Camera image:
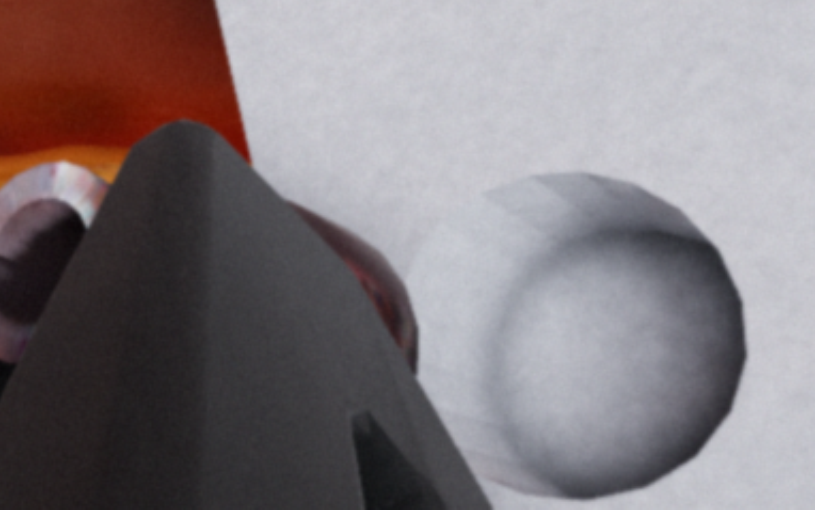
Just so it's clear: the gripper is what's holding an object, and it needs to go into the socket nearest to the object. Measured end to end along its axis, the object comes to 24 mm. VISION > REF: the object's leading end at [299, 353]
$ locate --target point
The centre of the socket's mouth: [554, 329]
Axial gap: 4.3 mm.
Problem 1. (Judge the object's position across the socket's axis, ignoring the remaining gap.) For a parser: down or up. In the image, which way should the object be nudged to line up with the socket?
up

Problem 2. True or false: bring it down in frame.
False

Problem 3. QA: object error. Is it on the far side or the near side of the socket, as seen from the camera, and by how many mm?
Far side, 12 mm

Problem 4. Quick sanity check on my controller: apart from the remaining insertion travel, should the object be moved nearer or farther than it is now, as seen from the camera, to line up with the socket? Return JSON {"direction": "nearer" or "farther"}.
{"direction": "nearer"}

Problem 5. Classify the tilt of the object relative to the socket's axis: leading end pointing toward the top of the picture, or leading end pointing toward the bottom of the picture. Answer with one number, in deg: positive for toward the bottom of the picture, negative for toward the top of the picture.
1

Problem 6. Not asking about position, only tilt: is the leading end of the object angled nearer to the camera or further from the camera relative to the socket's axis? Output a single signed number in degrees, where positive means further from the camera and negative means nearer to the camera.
1
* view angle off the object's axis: 30 degrees
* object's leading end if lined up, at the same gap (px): [525, 314]
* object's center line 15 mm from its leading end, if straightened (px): [153, 305]
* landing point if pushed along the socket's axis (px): [334, 364]
